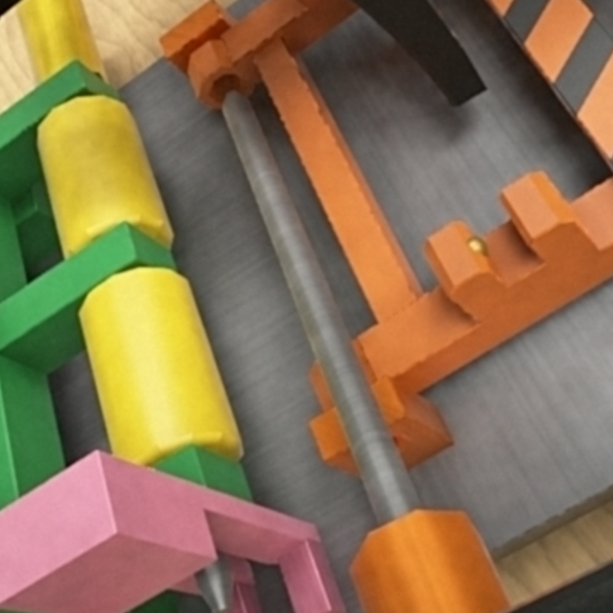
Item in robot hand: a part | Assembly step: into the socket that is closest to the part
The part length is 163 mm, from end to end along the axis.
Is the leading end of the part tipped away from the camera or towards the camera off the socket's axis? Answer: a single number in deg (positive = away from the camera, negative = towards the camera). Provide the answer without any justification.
15
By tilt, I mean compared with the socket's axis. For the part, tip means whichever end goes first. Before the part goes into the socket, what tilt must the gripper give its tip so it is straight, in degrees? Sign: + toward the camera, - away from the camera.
+15°
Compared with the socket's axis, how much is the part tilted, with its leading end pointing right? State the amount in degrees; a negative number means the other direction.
1
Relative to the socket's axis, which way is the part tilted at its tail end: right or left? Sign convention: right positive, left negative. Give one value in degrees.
-1
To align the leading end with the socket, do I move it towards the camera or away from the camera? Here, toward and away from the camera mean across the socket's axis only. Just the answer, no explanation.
away
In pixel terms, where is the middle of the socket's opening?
(227, 87)
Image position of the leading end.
(231, 95)
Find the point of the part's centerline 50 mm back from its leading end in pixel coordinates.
(287, 234)
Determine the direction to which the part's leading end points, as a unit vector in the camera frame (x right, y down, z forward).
[-0.19, -0.54, 0.82]
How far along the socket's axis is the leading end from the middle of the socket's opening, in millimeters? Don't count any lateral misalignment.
5 mm
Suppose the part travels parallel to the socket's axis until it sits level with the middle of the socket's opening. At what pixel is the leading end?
(225, 80)
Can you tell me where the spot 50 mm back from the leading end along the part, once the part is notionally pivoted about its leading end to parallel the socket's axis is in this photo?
(311, 275)
